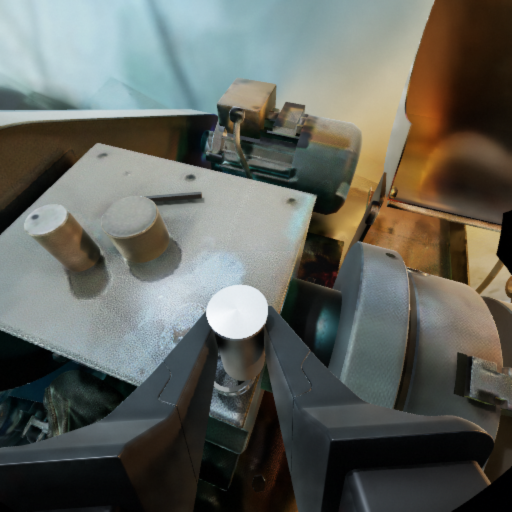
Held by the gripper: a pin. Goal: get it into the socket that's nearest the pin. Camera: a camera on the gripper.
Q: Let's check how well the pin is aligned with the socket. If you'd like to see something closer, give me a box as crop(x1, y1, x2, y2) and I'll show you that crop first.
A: crop(170, 280, 300, 410)
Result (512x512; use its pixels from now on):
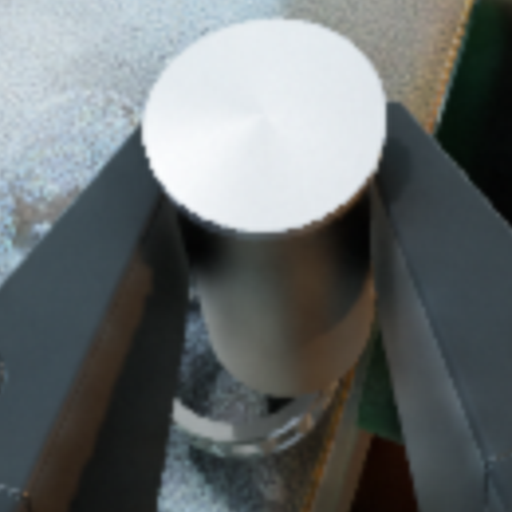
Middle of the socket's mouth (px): (238,331)
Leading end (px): (290,312)
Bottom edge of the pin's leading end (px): (287,398)
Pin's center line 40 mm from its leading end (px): (269,146)
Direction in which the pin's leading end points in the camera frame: [0.02, 0.66, 0.75]
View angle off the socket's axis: 13°
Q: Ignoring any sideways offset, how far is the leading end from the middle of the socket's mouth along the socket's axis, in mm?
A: Unclear from nearly end-on: probably 0 to 12 mm. A side view would settle it.
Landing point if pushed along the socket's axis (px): (291,316)
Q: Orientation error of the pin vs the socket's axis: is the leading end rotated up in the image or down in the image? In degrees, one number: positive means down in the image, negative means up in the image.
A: 8
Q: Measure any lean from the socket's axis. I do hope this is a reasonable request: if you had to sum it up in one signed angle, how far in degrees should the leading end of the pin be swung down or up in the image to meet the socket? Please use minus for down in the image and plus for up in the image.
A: +8°
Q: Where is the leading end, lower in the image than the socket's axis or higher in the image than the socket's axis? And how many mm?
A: Higher, 1.8 mm
